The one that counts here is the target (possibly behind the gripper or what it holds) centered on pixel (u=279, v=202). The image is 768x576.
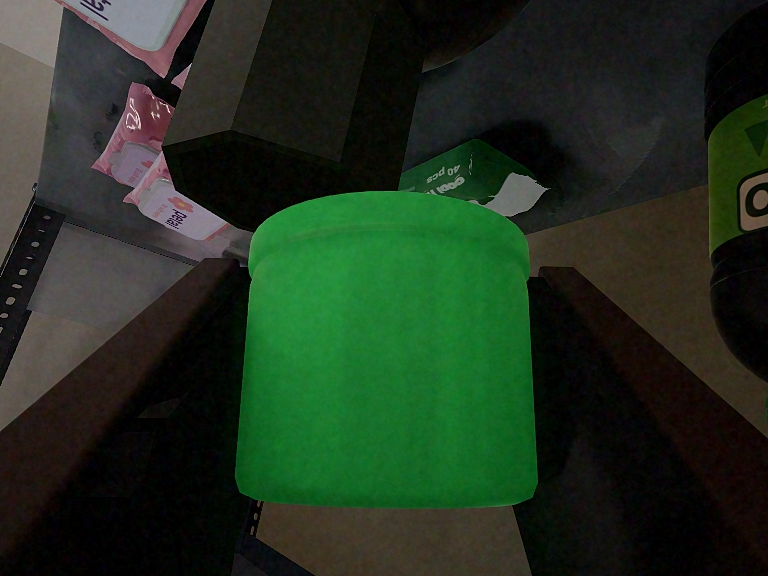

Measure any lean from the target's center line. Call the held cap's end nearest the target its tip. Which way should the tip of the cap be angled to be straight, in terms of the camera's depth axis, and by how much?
Toward the camera, 3°
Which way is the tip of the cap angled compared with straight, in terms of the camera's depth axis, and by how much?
Away from the camera, 3°
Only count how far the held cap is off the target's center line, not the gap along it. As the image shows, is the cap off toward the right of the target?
Yes
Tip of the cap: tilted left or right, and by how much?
Left by 9°
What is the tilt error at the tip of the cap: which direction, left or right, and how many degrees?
Left, 9°
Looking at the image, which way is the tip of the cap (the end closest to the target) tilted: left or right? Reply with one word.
left
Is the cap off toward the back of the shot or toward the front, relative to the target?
Toward the back
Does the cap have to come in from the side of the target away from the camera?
Yes
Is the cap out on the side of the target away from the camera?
Yes
